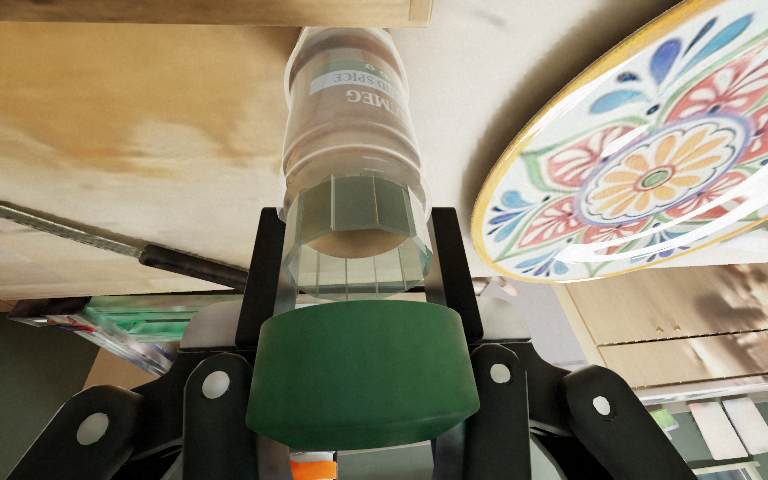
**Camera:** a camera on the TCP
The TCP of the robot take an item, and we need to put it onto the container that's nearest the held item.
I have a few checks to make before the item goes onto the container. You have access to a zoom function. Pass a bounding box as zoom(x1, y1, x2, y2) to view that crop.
zoom(190, 80, 590, 480)
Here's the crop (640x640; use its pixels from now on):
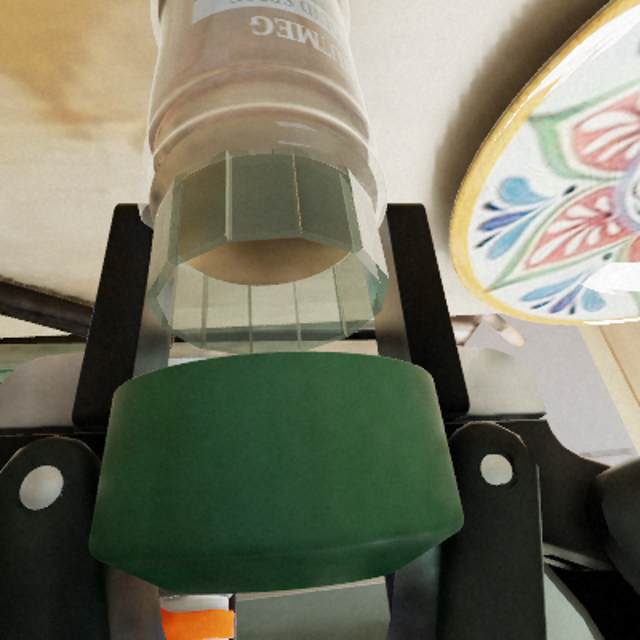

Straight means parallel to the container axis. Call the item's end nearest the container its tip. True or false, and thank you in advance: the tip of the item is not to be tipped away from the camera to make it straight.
False

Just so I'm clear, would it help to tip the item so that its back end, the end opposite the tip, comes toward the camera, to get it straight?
Yes

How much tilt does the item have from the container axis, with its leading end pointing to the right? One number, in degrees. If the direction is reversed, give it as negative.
1.4

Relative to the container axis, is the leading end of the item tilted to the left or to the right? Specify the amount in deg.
Right, 1.4°

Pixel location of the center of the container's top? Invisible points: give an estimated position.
[271, 304]

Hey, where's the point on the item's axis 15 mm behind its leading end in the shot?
[281, 527]

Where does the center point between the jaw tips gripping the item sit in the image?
[274, 228]

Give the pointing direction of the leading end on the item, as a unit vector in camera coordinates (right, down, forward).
[-0.06, -0.88, 0.46]

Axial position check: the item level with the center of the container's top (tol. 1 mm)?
No

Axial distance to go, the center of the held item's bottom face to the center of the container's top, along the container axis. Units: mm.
13.6 mm

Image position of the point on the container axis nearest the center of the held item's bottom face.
[276, 395]

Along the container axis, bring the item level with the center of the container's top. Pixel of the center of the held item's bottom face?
[272, 304]
